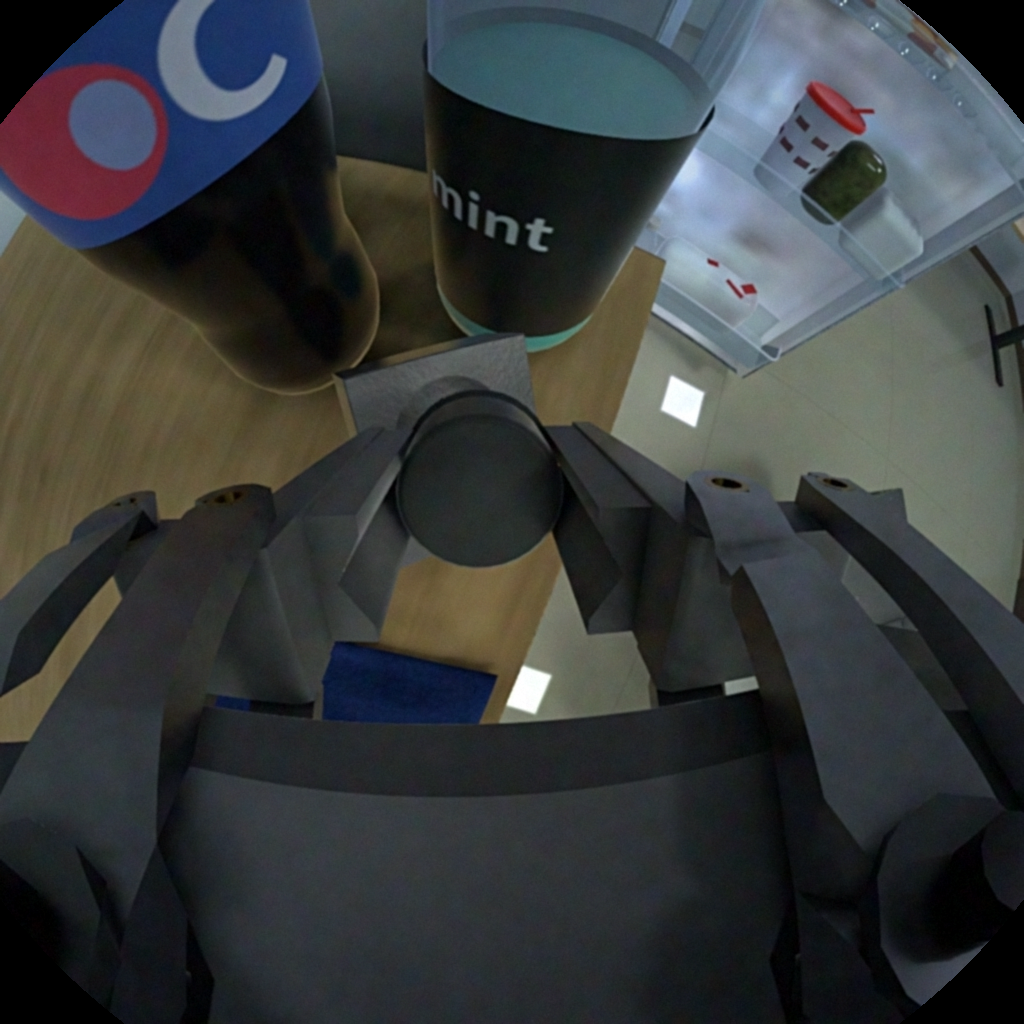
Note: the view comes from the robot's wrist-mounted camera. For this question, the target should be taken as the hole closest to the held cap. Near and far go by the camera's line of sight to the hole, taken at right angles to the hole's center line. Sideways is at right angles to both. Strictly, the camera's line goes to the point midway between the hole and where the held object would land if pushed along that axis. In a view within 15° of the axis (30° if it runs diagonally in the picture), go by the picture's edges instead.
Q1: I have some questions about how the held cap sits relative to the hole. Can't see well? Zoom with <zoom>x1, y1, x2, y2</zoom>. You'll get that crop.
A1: <zoom>310, 270, 680, 640</zoom>
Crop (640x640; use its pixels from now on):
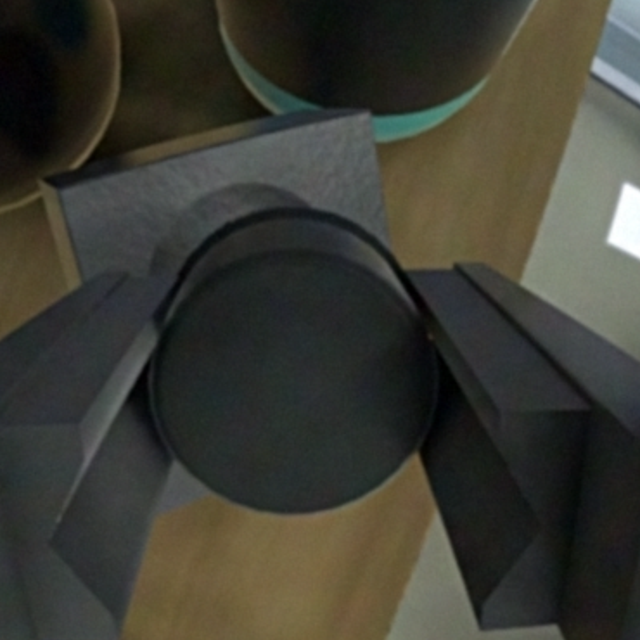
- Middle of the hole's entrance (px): (247, 286)
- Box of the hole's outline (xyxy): [146, 182, 339, 385]
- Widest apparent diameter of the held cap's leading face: 253 px
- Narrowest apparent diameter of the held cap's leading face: 240 px
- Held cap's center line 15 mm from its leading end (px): (292, 365)
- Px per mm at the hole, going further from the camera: 4.8
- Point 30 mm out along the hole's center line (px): (317, 325)
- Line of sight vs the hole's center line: 24°

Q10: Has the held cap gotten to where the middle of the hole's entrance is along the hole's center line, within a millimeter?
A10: No
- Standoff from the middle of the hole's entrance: 31.8 mm
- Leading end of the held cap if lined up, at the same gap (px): (322, 328)
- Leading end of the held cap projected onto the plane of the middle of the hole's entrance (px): (220, 289)

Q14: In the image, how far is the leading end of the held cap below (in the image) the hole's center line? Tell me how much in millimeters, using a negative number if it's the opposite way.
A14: 2.9

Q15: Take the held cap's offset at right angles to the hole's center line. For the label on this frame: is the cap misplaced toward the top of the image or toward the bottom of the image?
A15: Bottom

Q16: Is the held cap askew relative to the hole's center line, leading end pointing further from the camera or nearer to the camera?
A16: Further

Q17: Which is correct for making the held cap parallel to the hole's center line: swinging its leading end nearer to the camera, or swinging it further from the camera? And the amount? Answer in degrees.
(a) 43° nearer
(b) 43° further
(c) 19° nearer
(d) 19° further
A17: c

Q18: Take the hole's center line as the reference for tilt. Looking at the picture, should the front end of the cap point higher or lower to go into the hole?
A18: lower

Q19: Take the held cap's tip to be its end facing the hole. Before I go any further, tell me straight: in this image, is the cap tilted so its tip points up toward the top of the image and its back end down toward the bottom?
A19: Yes

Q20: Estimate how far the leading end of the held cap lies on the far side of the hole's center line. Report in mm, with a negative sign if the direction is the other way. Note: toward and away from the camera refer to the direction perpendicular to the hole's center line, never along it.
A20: -4.4
